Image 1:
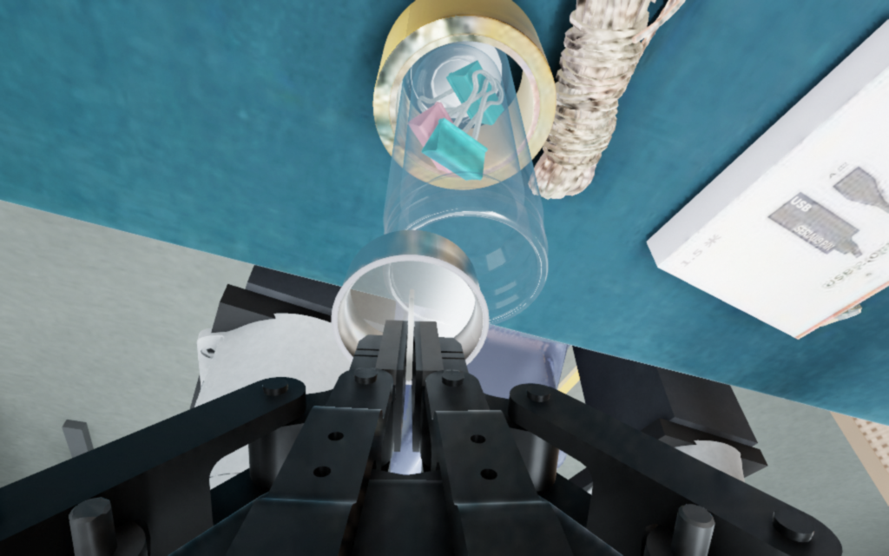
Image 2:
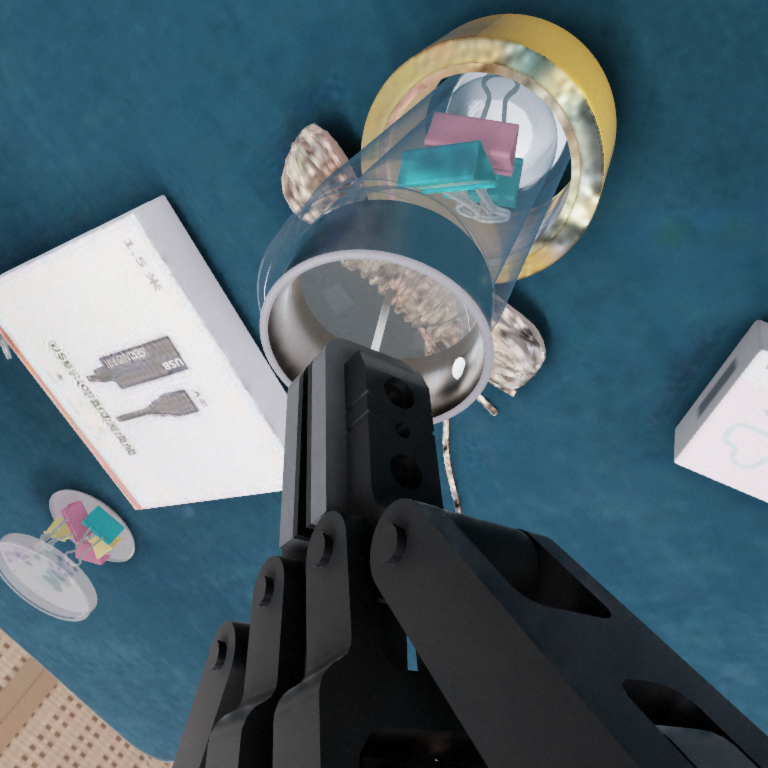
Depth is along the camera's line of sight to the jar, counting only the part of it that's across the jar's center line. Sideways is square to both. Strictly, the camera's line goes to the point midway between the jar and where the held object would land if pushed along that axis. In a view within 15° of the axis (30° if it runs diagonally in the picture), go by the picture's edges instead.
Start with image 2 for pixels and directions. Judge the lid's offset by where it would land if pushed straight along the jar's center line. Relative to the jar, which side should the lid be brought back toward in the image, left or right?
Left
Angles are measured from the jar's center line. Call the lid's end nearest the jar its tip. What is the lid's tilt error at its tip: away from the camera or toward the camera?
The tip is off by 2° toward the camera.
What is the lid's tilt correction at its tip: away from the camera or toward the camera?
The tip needs 2° away from the camera.
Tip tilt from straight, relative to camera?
2° toward the camera.
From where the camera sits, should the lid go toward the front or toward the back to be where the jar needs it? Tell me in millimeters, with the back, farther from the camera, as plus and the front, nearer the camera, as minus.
+19 mm
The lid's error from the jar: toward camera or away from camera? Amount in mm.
Toward camera, 19 mm.
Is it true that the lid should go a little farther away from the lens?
Yes
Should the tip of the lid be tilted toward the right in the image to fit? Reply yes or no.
yes
